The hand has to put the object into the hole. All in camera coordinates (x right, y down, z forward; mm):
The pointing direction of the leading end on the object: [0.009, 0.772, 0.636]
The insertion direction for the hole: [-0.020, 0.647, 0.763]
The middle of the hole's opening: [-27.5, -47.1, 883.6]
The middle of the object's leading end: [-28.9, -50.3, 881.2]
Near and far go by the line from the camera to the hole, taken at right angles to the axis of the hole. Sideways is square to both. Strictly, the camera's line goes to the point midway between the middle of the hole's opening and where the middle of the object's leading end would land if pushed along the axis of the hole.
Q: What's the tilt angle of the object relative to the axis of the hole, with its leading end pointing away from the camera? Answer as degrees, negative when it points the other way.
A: -10
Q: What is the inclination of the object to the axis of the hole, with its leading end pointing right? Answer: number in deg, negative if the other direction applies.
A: 1
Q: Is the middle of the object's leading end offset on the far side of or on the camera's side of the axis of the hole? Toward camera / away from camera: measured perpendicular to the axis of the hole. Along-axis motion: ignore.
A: far side
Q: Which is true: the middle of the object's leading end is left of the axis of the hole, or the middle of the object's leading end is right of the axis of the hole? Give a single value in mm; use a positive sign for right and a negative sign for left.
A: -1.4
